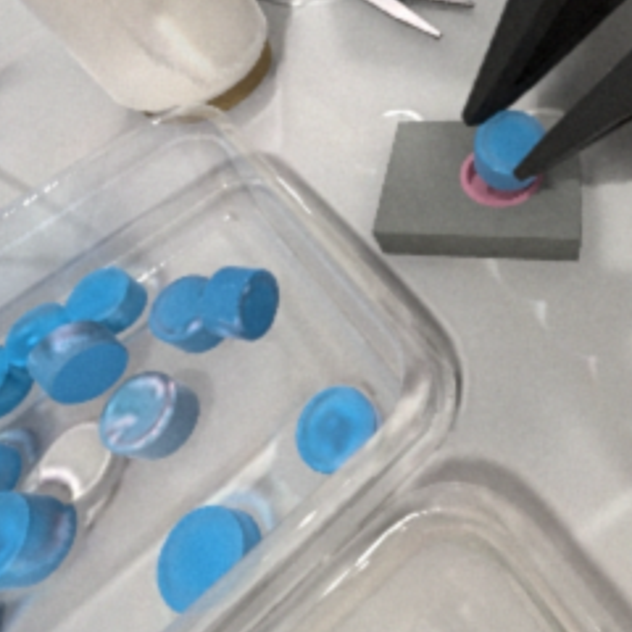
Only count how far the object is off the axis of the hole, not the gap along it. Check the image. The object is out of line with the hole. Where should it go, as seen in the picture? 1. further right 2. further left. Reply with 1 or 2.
2

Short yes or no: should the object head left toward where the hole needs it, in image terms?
Yes

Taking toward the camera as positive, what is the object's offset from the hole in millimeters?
-1.8 mm

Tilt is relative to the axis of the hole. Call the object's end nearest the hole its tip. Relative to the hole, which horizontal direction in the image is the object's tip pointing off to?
Left

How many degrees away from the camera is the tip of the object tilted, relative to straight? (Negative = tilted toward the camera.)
14°

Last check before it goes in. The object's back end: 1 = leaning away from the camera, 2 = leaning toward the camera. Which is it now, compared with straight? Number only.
2
